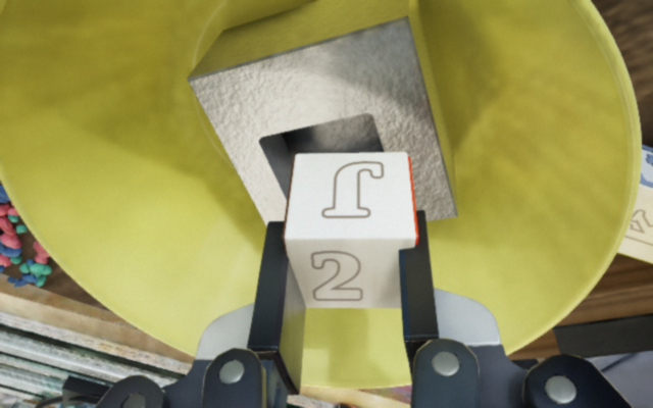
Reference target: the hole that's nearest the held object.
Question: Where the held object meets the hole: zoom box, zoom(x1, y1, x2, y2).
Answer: zoom(230, 0, 570, 340)
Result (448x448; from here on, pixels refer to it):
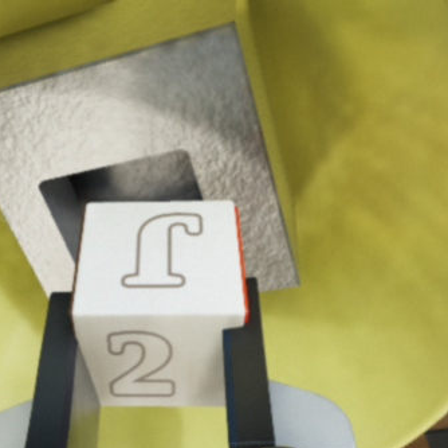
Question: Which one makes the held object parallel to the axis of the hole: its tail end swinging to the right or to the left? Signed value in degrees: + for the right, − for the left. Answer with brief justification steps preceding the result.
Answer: Leading end at [160, 251]
30 mm back along its center line: [158, 364]
If it were straight, that would be at [143, 352]
The difference has a component of 17.6 px to the right
At about 5.35 px/mm, that's 17.6 / 5.35 = 3.3 mm
Its tail end leans asin(3.3 / 30) = 6° that way, so its leading end points to the left
Answer: -6
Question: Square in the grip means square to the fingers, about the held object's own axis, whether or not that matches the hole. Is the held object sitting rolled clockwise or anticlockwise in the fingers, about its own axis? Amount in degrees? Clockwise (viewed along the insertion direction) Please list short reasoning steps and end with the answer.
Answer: Across its leading end, its midline runs from [89, 252] to [233, 251]
Square in the fingers, that would run from [90, 258] to [233, 244]
So it's rolled about 7° clockwise
Answer: 7° clockwise
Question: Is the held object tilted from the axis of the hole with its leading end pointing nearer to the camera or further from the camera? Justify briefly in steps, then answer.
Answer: Leading end at [160, 251]
30 mm back along its center line: [158, 364]
If it were straight, that would be at [143, 352]
The difference has a component of 10.3 px further from the camera
At about 3.65 px/mm, that's 10.3 / 3.65 = 2.8 mm
Its tail end leans asin(2.8 / 30) = 5° that way, so its leading end points nearer to the camera
Answer: Nearer
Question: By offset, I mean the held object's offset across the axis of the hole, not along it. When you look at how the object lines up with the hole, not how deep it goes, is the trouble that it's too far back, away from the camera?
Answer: No
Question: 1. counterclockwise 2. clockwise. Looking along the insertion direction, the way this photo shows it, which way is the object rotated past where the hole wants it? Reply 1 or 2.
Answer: 2
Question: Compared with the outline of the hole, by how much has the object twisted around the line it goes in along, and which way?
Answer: Clockwise, 16°.
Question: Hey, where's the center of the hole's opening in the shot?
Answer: [133, 227]
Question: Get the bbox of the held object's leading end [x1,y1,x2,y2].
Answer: [81, 198, 237, 297]
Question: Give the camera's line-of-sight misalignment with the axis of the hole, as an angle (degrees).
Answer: 37
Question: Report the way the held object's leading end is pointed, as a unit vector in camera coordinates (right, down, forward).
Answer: [0.05, -0.72, 0.69]
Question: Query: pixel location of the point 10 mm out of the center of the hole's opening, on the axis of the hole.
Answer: [127, 253]
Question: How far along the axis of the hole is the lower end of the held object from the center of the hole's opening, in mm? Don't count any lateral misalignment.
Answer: 15.2 mm
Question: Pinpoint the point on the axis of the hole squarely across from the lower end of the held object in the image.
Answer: [123, 267]
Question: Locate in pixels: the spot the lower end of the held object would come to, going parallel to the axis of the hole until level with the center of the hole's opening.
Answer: [167, 211]
